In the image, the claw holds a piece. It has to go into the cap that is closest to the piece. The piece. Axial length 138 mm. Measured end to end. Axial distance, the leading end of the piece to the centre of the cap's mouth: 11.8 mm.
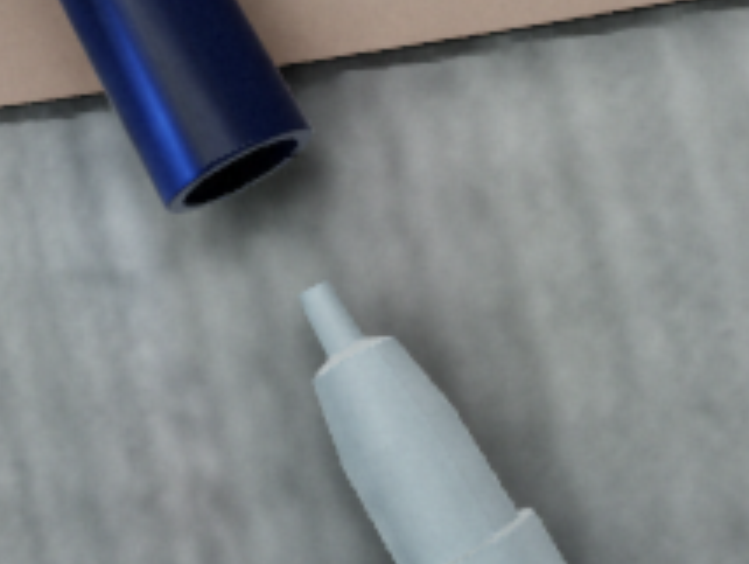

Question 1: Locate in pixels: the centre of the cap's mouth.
[241, 172]

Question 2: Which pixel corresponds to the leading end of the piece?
[312, 288]

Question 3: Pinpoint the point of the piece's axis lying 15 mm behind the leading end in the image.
[397, 436]

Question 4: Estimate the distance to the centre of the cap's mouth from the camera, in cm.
11.3 cm

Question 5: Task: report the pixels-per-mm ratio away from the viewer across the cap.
2.4

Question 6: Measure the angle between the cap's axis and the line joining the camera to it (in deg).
77.9

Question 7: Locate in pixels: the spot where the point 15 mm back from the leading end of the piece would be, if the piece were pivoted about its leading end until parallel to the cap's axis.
[397, 436]

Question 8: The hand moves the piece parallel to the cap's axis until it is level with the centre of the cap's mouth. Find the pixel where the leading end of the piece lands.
[248, 174]

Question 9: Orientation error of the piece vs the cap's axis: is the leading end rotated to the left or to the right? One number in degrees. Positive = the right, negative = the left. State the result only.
0.2

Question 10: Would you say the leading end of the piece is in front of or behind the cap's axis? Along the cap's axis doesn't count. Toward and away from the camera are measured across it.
Behind

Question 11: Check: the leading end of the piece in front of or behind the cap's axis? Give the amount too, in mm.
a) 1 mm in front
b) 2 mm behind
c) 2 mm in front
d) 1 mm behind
b
